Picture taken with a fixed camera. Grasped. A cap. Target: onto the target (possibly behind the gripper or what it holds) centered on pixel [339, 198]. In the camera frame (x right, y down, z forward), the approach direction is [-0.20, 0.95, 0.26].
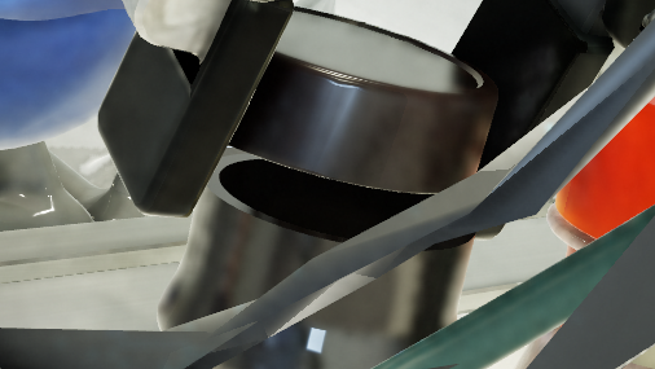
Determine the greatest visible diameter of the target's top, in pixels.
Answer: 282

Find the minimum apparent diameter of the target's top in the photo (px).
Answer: 80

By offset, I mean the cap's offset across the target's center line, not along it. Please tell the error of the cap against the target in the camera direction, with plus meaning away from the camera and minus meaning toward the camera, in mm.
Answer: -4.5 mm

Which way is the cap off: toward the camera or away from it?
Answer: Toward the camera, 4.5 mm.

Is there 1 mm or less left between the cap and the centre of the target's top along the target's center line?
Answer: no

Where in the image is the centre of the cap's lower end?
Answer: (318, 137)

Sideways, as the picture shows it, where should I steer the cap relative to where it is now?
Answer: Further right

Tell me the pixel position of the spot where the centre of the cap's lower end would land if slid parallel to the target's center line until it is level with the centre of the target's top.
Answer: (305, 200)

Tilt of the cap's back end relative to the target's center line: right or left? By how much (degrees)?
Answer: 4° right

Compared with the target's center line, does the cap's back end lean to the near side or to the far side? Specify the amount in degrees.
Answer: 2° to the far side

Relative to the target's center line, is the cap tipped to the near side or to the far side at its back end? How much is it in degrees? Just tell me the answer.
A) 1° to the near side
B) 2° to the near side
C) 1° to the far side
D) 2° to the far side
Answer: D

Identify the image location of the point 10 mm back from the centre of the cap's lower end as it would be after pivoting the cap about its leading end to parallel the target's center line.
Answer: (332, 69)

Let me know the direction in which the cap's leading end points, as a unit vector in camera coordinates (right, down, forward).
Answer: [-0.26, 0.94, 0.22]

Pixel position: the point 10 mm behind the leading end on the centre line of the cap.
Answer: (337, 70)
